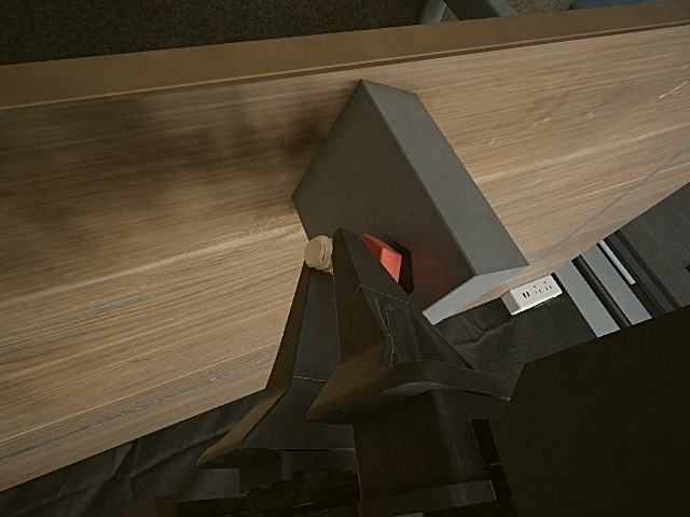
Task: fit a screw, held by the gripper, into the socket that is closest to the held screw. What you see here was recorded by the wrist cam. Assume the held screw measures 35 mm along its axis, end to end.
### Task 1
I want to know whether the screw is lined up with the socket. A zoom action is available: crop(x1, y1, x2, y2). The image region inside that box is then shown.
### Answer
crop(260, 180, 460, 380)
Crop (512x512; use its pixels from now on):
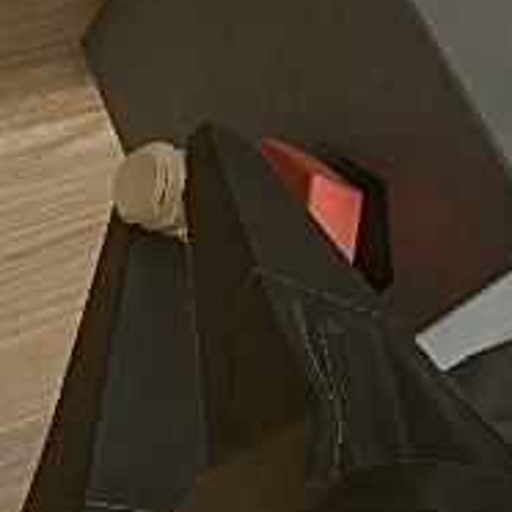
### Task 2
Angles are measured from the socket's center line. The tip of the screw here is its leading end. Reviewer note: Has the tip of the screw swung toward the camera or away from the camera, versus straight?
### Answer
The tip has swung 8° away from the camera.
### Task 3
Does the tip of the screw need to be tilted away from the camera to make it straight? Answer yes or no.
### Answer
no
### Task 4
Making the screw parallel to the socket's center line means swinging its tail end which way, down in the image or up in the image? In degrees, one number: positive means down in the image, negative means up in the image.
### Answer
19
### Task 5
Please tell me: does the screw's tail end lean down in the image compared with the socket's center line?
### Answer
no
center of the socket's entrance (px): (329, 232)
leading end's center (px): (300, 236)
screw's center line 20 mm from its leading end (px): (213, 206)
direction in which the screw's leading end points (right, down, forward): [0.71, 0.25, 0.66]
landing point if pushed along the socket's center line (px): (328, 232)
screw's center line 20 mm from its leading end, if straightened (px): (203, 251)
